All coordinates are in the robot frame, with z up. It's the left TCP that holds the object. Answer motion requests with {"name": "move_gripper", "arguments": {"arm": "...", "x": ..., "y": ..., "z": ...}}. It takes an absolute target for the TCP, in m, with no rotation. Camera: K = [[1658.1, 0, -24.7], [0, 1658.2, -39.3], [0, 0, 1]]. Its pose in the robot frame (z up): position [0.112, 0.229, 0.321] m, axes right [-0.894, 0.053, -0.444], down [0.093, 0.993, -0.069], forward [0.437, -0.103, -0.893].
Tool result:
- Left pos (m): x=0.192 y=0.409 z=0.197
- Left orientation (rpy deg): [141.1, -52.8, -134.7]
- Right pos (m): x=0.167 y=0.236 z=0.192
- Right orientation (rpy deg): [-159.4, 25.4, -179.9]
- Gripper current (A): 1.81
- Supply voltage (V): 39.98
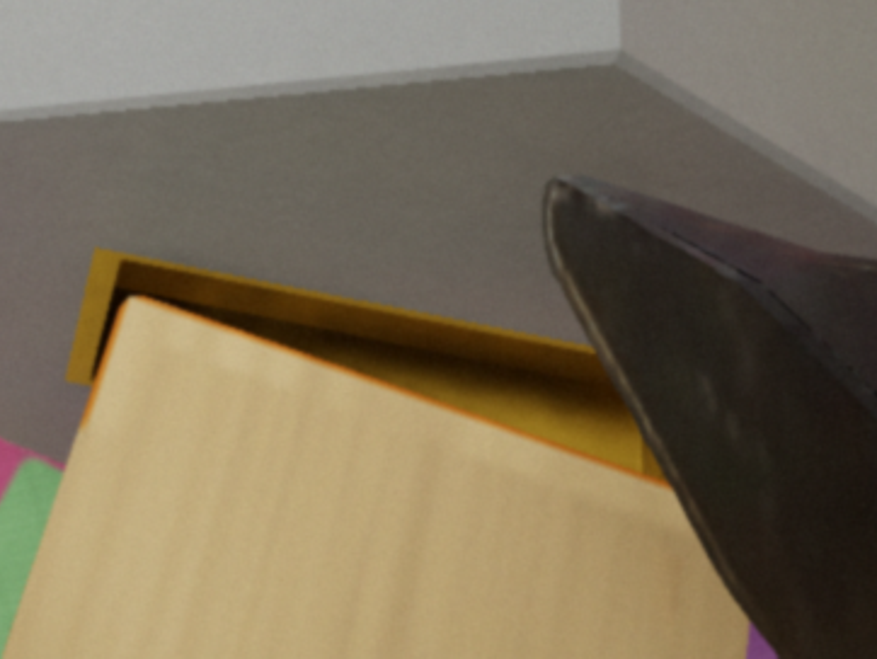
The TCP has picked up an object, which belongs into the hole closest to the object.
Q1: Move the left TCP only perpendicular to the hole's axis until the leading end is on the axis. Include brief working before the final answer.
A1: Now at x=0.192 y=0.409 z=0.197
Move by x=0.000 y=0.000 z=-0.001
x: 0.192 + 0.000 = 0.192
y: 0.409 + 0.000 = 0.409
z: 0.197 - 0.001 = 0.196
Answer: {"name": "move_gripper", "arguments": {"arm": "left", "x": 0.192, "y": 0.409, "z": 0.196}}
